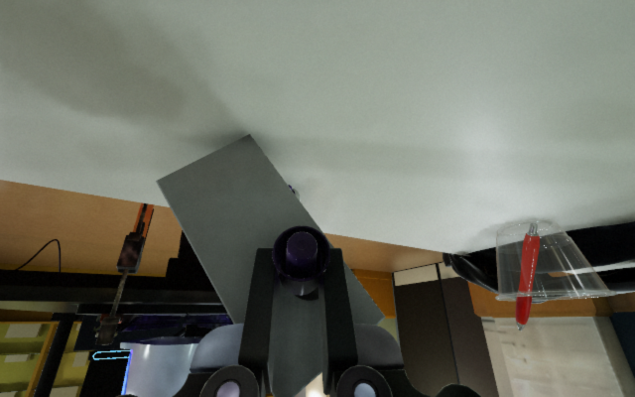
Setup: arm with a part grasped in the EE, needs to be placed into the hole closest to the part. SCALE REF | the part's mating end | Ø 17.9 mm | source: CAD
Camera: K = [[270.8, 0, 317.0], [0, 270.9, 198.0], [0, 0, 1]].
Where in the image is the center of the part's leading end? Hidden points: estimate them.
(300, 274)

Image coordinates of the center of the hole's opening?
(309, 274)

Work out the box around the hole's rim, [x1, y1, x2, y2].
[285, 250, 333, 300]

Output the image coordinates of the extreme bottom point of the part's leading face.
(299, 295)

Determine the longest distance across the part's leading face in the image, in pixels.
42

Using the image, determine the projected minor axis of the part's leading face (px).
41

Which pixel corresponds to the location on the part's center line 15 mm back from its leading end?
(301, 261)

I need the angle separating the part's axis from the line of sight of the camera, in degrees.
17

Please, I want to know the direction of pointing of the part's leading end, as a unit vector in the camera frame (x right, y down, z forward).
[-0.07, 0.53, 0.84]

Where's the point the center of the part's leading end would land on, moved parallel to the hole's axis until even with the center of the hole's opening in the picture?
(300, 280)

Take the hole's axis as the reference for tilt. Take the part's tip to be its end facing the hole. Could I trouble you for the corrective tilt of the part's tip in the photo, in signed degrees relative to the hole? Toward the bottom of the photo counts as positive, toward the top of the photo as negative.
-8°

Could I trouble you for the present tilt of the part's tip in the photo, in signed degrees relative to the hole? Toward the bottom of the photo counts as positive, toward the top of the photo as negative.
+8°

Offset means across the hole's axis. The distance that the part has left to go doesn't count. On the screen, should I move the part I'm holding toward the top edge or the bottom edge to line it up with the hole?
top

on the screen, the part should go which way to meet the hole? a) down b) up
b

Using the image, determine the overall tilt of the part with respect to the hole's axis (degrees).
8
